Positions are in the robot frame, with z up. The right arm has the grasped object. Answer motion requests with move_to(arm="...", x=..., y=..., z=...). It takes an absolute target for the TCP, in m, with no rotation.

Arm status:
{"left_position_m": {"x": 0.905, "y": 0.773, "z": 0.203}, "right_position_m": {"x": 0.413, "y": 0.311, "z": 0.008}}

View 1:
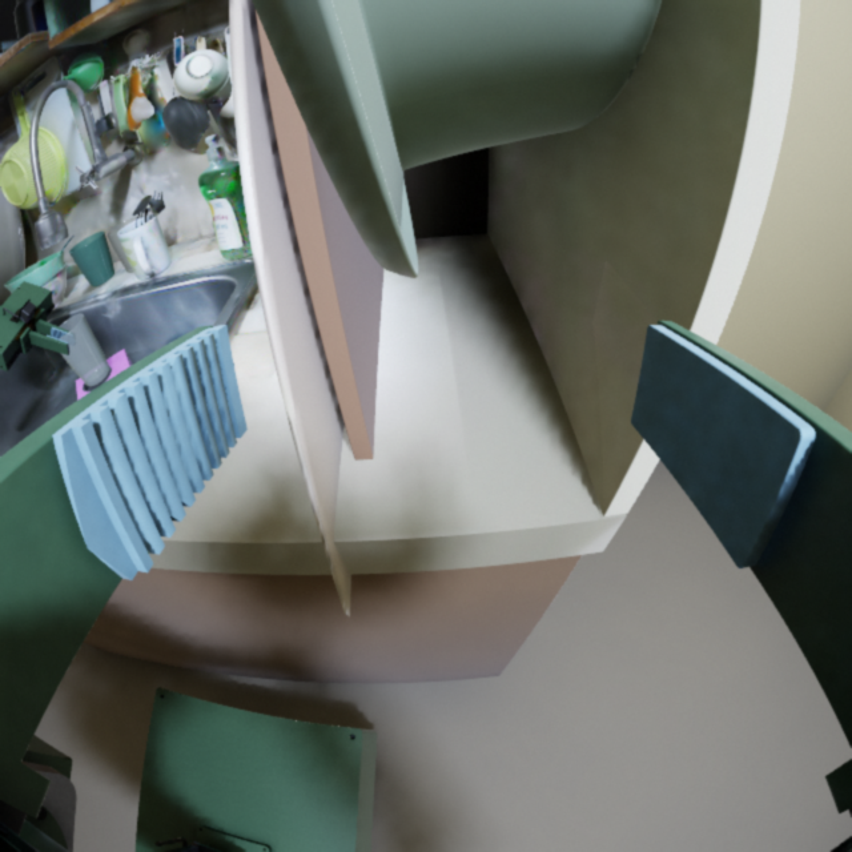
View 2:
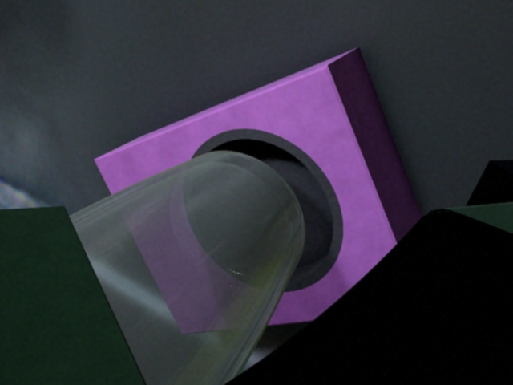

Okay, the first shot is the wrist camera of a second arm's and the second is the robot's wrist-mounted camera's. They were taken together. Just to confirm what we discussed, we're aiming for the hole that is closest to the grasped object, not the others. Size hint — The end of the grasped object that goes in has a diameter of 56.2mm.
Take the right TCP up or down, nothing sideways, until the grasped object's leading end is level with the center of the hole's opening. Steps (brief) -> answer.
Now at {"x": 0.413, "y": 0.311, "z": 0.008}
Move by {"x": 0.000, "y": 0.000, "z": -0.003}
x: 0.413 + 0.000 = 0.413
y: 0.311 + 0.000 = 0.311
z: 0.008 - 0.003 = 0.005
=> move_to(arm="right", x=0.413, y=0.311, z=0.005)

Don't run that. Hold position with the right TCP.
move_to(arm="right", x=0.413, y=0.311, z=0.008)
